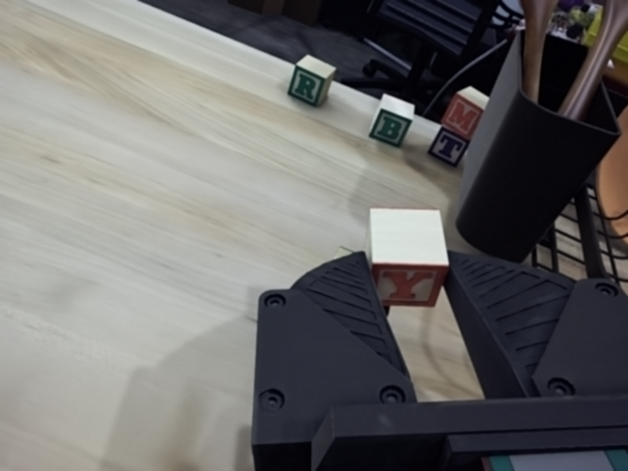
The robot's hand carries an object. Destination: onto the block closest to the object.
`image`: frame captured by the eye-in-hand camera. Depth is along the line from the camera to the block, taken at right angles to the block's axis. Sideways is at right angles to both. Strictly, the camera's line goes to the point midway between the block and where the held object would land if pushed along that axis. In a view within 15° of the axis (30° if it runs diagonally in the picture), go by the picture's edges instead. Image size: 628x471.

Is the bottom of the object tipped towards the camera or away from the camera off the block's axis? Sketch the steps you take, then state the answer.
If it were straight, the object would be seen about 50° from end-on
It's seen about 37° from end-on
Its upper end leans 50 - 37 = 13° towards the camera, so its bottom points away from the camera
Answer: Away
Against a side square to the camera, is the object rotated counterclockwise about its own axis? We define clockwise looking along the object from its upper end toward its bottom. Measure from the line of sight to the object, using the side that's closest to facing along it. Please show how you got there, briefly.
Across its bottom, its midline runs from (365, 276) to (430, 278)
Square to the camera, that would run from (365, 270) to (430, 285)
So it's rolled about 14° counterclockwise
Answer: Yes
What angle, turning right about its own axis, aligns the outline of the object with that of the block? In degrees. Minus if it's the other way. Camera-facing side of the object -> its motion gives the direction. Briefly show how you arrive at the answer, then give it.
Across its bottom, its midline runs from (365, 276) to (430, 278)
Matched to the block, that would run from (365, 270) to (430, 284)
So it's rolled about 13° right
Answer: -13
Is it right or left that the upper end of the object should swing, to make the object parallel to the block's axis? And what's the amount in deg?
Right, 12 degrees
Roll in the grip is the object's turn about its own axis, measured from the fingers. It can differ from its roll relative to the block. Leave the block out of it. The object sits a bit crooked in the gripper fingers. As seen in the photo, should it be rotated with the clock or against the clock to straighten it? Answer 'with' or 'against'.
against
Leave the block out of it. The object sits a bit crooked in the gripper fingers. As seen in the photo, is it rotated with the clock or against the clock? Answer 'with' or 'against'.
with
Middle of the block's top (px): (363, 278)
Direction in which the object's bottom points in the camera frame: [0.00, 0.65, 0.76]
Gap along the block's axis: 7.1 mm
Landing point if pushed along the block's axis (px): (391, 287)
